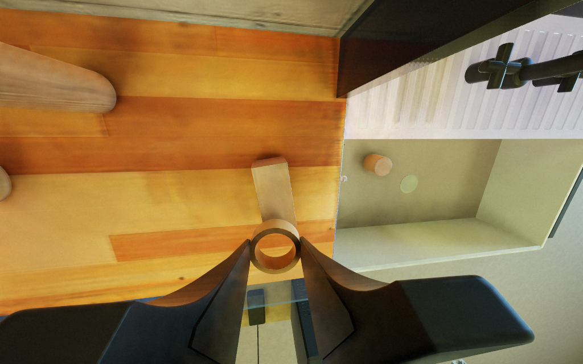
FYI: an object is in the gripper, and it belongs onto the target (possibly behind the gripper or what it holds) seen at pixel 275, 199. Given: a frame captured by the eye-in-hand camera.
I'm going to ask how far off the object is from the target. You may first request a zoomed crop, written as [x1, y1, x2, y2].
[160, 120, 390, 350]
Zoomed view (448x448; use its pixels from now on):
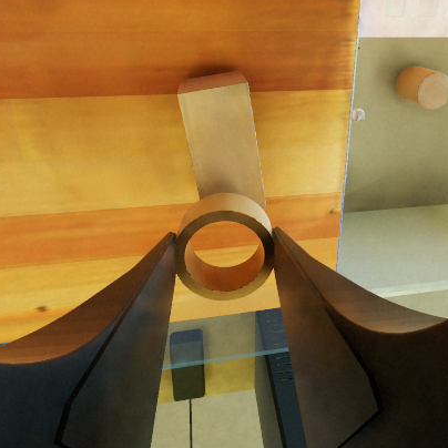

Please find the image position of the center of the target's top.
[225, 155]

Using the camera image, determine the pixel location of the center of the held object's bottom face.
[225, 235]

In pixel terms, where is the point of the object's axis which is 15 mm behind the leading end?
[224, 257]

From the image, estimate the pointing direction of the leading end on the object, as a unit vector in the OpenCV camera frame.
[-0.07, -0.24, 0.97]

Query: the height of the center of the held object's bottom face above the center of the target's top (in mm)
11.7 mm

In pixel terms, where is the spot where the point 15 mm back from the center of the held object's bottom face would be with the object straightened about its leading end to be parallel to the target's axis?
[228, 258]

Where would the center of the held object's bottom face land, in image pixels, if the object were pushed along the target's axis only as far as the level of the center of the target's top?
[223, 220]

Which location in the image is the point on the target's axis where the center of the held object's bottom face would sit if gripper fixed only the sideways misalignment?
[227, 166]

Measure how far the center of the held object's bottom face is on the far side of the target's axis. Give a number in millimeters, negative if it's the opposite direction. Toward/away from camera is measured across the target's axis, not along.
31.6

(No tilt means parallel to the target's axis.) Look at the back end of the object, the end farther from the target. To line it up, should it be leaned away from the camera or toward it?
Away

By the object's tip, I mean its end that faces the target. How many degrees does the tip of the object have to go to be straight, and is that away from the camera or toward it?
4°, toward the camera

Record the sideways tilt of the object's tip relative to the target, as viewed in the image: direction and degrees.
Right, 5°

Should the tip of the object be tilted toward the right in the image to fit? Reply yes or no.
no
